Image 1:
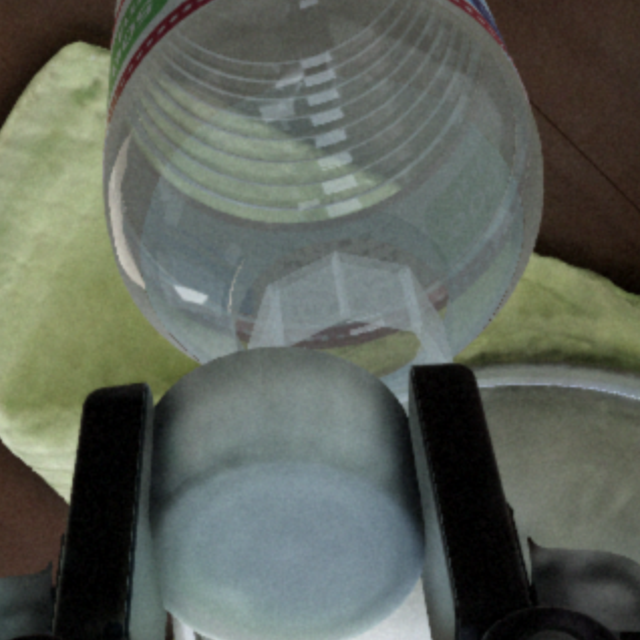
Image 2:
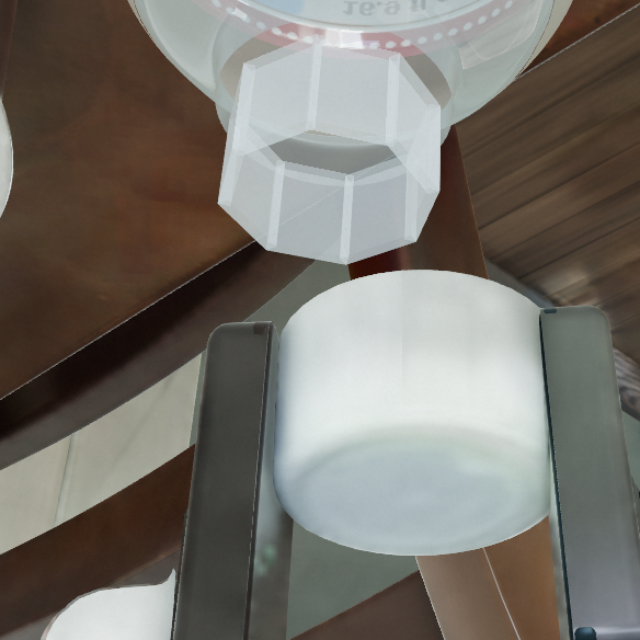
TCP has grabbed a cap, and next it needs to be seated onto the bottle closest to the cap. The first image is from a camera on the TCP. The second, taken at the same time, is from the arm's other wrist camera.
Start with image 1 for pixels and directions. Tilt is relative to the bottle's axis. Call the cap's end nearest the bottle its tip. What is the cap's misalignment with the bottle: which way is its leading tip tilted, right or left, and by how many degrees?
Right, 2 degrees
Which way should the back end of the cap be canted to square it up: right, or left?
It should be canted right.
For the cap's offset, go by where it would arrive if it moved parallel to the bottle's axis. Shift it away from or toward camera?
Away
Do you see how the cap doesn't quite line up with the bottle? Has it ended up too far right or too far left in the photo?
It's ended up too far left.
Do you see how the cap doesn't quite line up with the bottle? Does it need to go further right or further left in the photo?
It needs to go further right.
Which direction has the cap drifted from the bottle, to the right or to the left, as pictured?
It has drifted to the left.
